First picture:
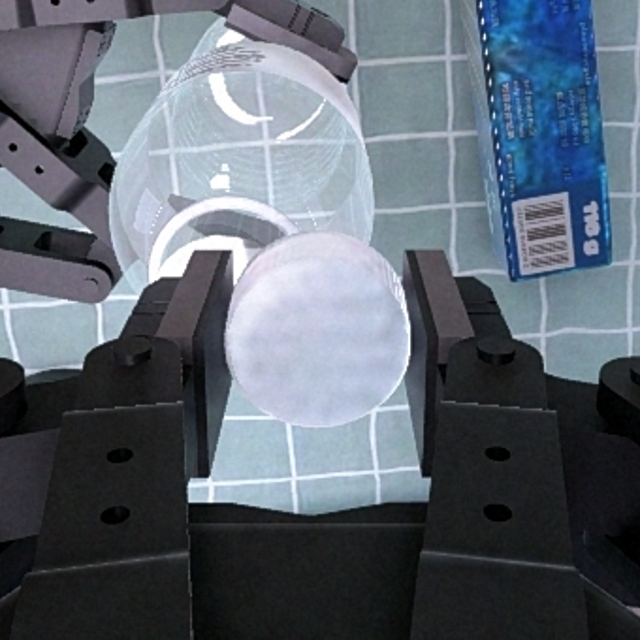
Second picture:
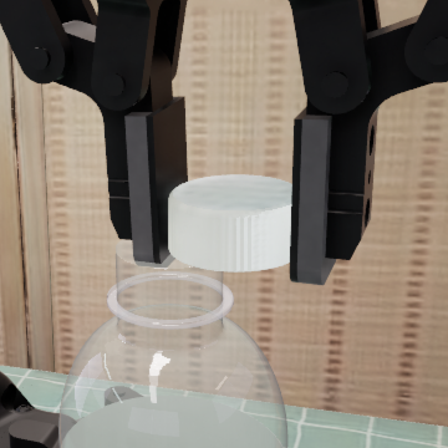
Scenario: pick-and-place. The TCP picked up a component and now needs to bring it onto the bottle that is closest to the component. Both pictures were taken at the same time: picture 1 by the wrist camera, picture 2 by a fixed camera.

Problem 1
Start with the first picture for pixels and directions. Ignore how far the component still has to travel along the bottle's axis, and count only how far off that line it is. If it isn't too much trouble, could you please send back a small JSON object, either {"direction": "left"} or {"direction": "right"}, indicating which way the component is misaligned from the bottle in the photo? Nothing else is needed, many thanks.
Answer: {"direction": "right"}
